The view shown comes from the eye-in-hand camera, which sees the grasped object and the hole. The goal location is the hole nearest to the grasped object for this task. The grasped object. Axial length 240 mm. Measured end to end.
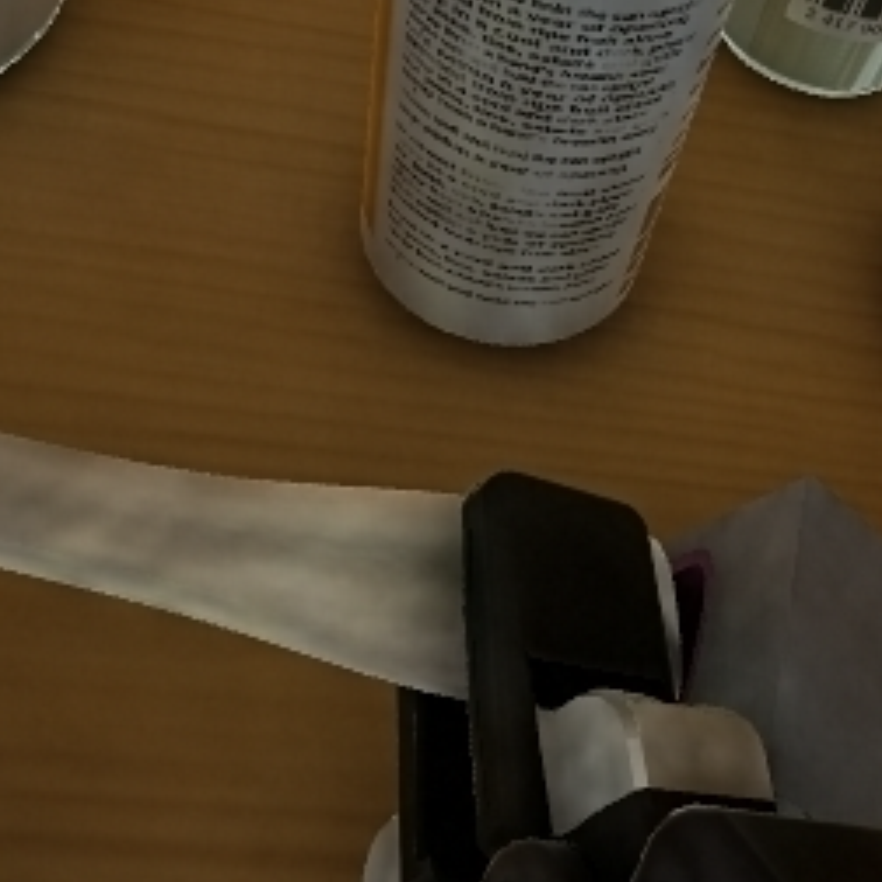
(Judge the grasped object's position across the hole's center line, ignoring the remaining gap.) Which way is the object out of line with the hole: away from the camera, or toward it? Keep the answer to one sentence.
It is out of line toward the camera.
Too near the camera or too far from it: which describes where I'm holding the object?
Too near the camera.
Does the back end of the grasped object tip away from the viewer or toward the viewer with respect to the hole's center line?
toward
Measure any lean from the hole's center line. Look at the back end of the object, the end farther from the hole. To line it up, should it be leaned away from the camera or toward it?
Away
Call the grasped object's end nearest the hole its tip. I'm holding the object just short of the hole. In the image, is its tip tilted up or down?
Up
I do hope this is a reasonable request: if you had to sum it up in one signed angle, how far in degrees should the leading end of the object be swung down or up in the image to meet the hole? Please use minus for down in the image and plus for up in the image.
-20.7°
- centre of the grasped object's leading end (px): (660, 627)
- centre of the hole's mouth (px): (668, 646)
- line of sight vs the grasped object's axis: 51.0°
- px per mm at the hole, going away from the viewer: 4.4
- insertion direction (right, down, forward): [0.71, 0.61, 0.36]
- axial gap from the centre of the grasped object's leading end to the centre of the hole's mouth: 6 mm
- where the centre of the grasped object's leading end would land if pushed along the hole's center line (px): (694, 651)
